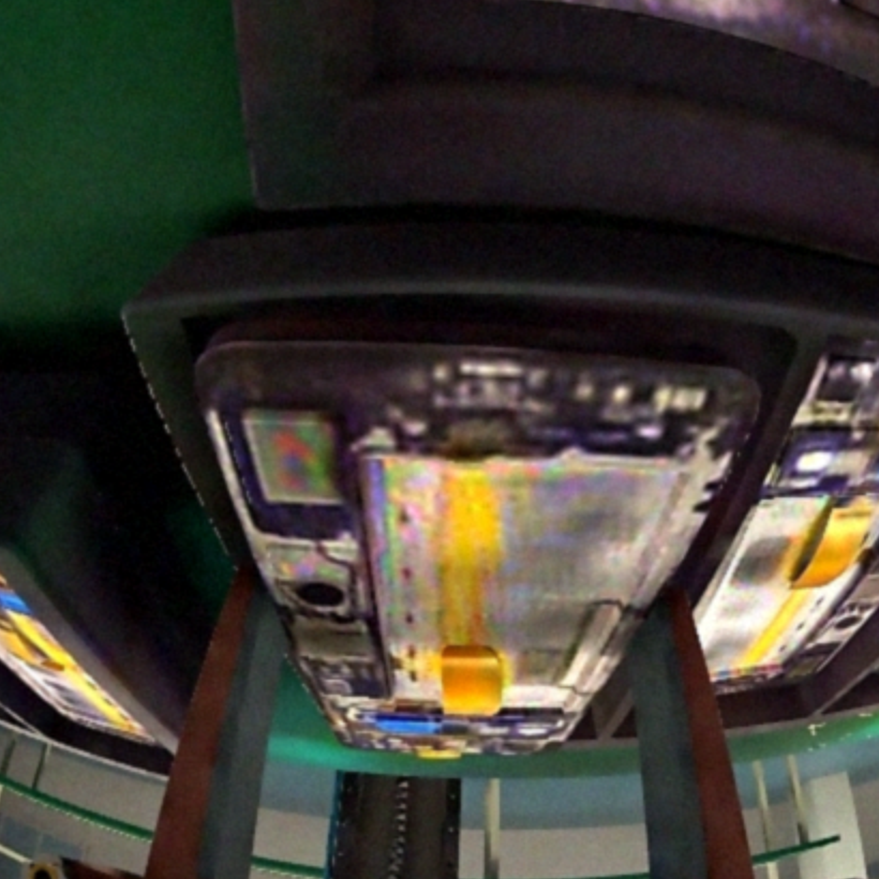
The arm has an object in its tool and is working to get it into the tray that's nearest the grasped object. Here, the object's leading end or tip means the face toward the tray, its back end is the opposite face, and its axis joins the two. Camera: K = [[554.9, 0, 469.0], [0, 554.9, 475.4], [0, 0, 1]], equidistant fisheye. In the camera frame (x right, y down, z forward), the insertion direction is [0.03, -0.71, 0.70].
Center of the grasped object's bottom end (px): [458, 637]
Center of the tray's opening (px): [483, 635]
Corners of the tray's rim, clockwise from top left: [177, 316], [806, 328], [597, 739], [360, 734]
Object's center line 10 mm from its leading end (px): [458, 677]
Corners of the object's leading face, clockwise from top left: [197, 320], [760, 351], [555, 739], [342, 733]
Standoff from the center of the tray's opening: 4.5 mm
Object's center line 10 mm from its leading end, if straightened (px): [457, 677]
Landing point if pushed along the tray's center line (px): [459, 620]
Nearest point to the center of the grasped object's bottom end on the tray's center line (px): [483, 652]

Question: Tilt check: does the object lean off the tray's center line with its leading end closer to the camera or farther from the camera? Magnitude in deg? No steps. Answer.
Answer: Closer, 0.1°

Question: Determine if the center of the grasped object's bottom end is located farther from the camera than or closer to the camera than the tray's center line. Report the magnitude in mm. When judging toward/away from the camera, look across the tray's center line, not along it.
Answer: Closer, 7.3 mm

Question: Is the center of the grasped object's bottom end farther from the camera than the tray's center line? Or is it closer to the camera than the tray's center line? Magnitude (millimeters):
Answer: Closer, 7.3 mm

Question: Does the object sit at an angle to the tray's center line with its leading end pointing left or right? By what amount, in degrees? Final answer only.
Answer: Left, 1.6°

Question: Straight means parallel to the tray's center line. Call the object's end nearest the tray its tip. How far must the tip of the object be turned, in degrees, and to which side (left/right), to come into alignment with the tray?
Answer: 1.6 degrees, right

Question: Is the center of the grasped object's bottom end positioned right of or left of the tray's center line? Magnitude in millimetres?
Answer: Left, 5.8 mm

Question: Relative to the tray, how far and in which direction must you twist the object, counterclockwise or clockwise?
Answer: Twist it 3.5° counterclockwise.

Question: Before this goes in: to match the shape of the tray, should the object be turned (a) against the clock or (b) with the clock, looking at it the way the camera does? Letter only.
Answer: a

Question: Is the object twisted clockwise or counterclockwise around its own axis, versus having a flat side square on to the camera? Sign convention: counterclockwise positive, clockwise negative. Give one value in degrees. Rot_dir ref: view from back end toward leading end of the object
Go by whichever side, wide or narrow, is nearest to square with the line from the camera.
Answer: -2.1
